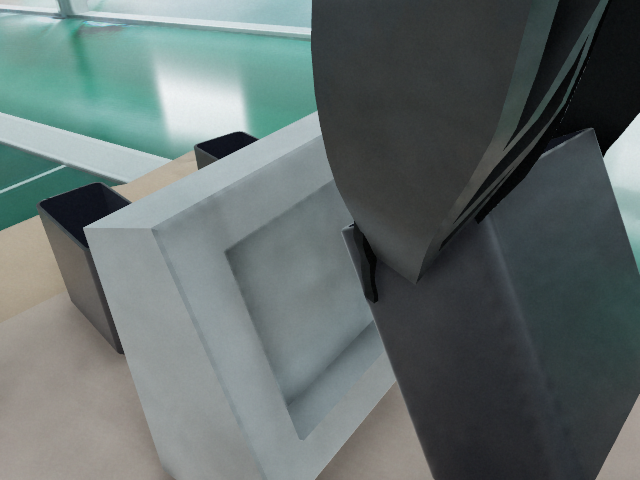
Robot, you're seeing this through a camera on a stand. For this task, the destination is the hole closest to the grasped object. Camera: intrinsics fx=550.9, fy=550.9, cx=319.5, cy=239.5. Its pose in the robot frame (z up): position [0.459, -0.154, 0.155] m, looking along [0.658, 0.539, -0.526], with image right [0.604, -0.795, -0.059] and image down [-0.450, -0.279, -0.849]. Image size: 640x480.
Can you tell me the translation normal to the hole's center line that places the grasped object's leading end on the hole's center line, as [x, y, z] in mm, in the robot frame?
[6.3, -1.1, -3.7]

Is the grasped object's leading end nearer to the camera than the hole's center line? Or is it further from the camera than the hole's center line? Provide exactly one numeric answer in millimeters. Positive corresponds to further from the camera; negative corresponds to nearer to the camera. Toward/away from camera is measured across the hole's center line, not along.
-7.3

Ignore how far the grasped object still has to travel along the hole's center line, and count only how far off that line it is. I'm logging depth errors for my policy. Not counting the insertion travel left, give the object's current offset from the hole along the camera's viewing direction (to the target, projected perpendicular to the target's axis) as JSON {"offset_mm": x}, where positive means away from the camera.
{"offset_mm": -7.3}

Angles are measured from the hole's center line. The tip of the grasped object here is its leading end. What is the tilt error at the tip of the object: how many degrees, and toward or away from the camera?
7° away from the camera

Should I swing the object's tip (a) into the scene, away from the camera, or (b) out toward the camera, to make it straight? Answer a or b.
b

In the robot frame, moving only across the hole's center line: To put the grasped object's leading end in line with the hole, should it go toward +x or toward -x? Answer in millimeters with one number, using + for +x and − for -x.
6.3

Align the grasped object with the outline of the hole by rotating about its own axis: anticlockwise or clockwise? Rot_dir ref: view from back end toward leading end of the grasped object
Anticlockwise

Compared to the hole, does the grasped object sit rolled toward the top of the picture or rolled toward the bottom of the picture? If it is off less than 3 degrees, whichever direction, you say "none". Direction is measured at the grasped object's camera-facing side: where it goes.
Up

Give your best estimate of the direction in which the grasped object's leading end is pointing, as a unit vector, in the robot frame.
[0.00, 0.87, -0.49]

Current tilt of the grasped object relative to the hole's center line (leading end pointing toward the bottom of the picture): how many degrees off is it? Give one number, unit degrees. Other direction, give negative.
10

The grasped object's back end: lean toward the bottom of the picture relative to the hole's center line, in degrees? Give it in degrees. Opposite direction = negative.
-10

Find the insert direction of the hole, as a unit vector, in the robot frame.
[0.00, 0.96, -0.29]

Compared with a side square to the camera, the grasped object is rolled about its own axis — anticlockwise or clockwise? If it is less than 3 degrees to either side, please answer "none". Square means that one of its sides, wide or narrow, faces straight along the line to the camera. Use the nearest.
Anticlockwise
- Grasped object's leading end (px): (454, 301)
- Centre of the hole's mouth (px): (339, 288)
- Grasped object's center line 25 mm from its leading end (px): (571, 288)
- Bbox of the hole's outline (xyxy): [223, 152, 417, 443]
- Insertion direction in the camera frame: [-0.74, -0.02, 0.67]
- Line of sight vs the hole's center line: 50 degrees
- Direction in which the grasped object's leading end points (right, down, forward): [-0.67, 0.18, 0.73]
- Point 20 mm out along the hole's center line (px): (402, 294)
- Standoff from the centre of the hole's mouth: 38.1 mm
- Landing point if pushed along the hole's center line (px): (321, 287)
